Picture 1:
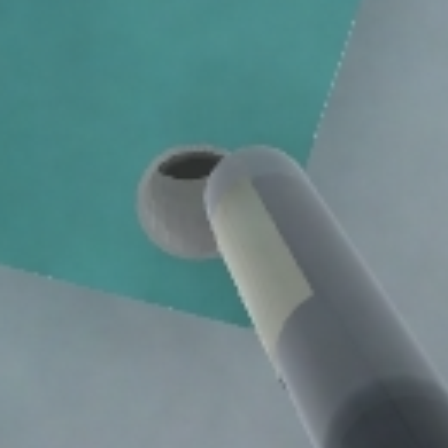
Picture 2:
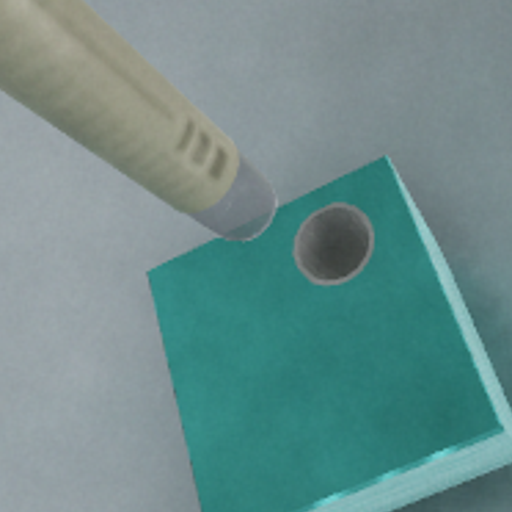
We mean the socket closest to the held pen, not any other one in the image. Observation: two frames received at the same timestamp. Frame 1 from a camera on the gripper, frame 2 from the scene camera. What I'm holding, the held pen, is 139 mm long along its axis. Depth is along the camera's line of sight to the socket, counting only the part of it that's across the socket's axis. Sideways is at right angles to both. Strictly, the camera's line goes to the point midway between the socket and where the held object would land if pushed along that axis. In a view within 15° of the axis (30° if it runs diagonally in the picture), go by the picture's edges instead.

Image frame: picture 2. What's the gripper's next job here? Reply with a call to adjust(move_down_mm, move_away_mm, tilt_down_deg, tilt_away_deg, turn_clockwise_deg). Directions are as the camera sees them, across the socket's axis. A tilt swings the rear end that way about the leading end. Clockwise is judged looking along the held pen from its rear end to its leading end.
adjust(-4.5, -5.0, -2, -5, 0)
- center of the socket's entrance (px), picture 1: (198,201)
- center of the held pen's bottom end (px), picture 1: (252,188)
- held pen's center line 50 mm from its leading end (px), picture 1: (362,383)
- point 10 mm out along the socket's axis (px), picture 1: (203,235)
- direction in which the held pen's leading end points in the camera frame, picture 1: [-0.15, -0.33, 0.93]
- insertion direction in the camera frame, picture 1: [-0.07, -0.37, 0.93]
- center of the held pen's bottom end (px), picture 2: (250,212)
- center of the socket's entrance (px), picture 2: (332,243)
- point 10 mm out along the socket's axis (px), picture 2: (305,215)
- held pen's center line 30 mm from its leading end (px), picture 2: (73,69)
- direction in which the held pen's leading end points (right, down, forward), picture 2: [0.36, 0.33, 0.87]
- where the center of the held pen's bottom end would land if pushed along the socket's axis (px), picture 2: (287,245)
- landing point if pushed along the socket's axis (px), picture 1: (243,150)
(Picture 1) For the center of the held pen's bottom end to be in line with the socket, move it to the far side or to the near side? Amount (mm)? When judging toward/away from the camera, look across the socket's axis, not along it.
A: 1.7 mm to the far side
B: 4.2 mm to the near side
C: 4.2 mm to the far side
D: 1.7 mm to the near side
C
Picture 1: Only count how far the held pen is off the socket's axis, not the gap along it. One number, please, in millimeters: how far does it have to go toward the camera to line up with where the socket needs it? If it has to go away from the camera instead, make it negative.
-4.2 mm
